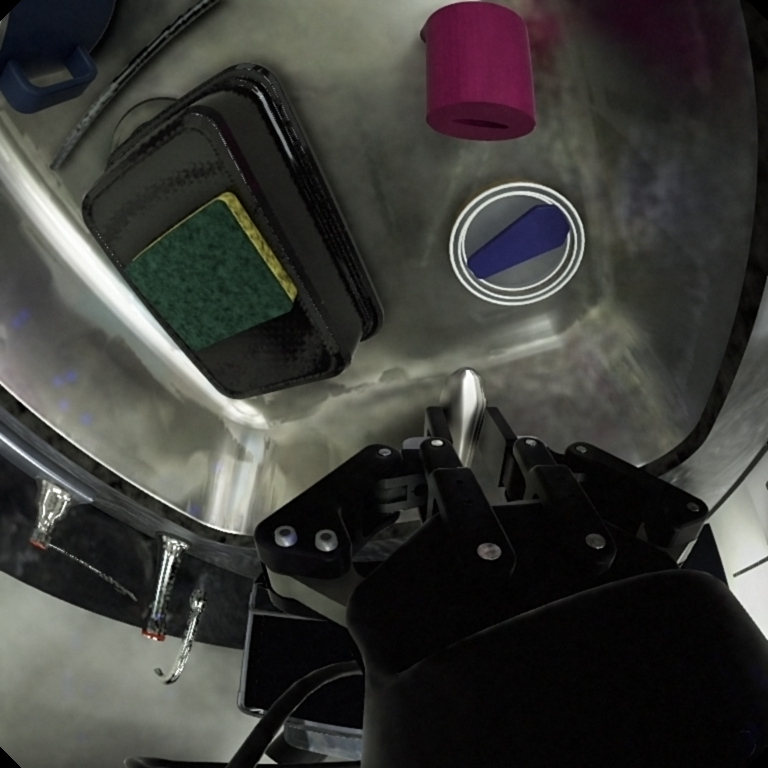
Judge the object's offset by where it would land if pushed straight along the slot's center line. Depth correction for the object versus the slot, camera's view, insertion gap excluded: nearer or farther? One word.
nearer
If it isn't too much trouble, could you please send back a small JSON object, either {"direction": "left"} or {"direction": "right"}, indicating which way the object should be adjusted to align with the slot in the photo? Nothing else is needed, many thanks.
{"direction": "right"}
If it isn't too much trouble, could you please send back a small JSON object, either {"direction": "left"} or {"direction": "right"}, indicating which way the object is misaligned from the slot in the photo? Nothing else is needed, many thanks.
{"direction": "left"}
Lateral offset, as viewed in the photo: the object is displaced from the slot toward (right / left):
Left
